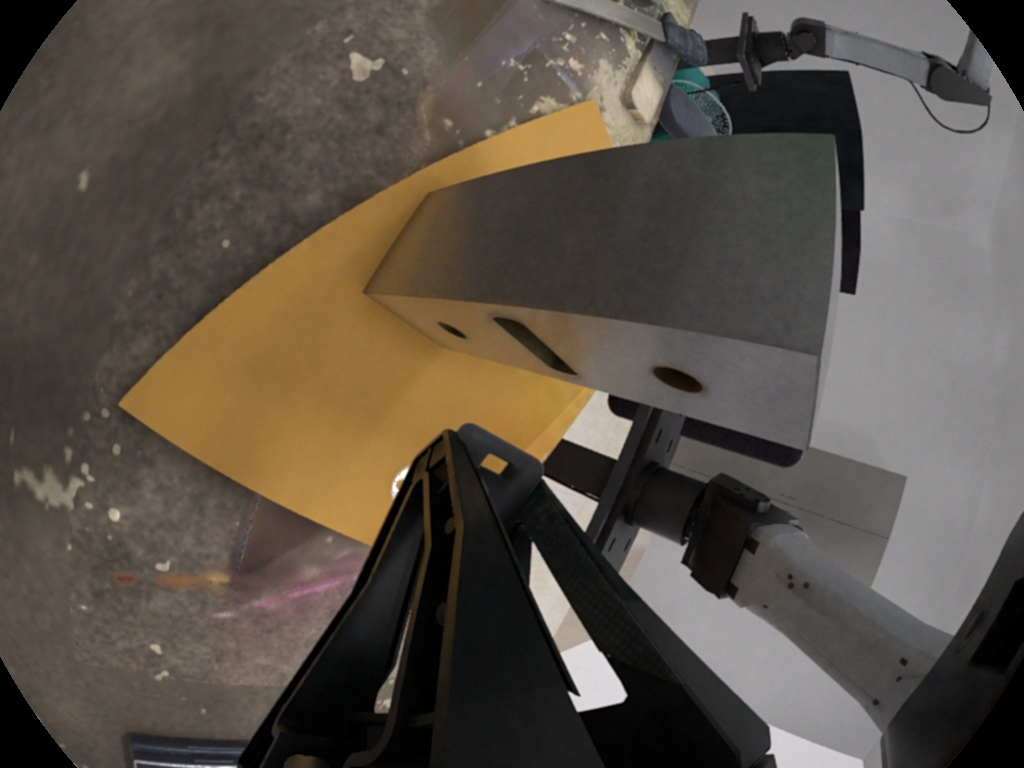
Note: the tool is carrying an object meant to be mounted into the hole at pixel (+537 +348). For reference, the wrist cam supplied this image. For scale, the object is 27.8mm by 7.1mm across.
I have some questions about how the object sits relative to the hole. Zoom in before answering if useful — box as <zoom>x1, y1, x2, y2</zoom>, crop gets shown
<zoom>430, 180, 790, 540</zoom>
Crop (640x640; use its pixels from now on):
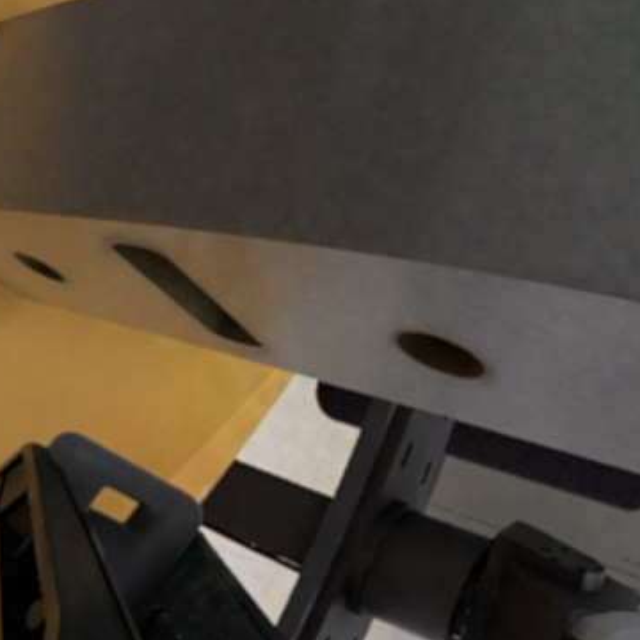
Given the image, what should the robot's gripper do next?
Swing the object's tail end 10.1° right and 13.8° closer to the camera, pivoting on its leading end. Roll it 14.1° clockwise, as seen from its tail end. Shift the object 4.5 mm left and 17.8 mm farther from the camera. Then slide it straight in.
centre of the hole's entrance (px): [191, 299]
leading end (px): [142, 469]
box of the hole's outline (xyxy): [102, 240, 269, 351]
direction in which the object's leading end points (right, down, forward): [0.59, -0.80, -0.09]
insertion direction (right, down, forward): [0.44, -0.88, 0.15]
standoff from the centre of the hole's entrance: 27.5 mm
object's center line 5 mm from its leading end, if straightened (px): [124, 504]
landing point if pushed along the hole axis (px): [234, 281]
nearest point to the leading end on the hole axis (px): [112, 456]
